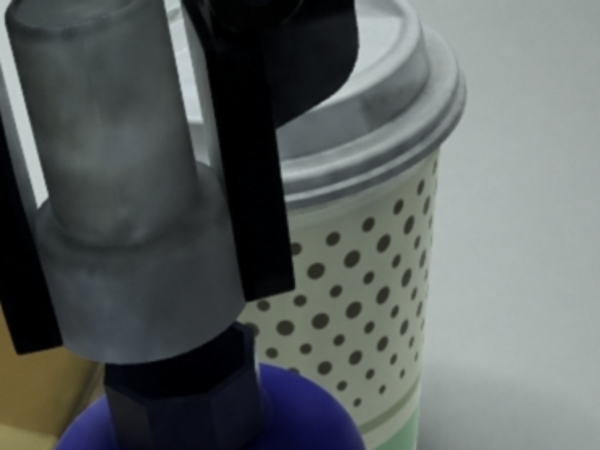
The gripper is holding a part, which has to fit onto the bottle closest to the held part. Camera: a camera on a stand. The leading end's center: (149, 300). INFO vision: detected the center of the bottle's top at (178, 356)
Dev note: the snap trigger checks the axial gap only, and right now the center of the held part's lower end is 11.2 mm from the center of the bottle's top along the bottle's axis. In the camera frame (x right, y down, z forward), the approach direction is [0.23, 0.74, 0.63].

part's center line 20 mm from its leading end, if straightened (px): (123, 176)

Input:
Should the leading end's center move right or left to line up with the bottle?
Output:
right

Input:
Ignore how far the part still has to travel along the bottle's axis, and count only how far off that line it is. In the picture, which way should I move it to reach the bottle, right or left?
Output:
right

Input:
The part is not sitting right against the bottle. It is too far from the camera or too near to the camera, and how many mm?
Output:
Too near to the camera, by 1.0 mm.

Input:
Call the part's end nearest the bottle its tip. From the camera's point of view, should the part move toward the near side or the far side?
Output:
Toward the far side.

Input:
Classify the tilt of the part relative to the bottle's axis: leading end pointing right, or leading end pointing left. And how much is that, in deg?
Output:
1° right
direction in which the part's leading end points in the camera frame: [0.24, 0.73, 0.64]
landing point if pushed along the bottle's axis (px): (162, 363)
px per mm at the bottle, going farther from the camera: 4.0

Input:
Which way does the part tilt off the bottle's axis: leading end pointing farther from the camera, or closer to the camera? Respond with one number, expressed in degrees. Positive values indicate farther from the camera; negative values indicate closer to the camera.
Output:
1
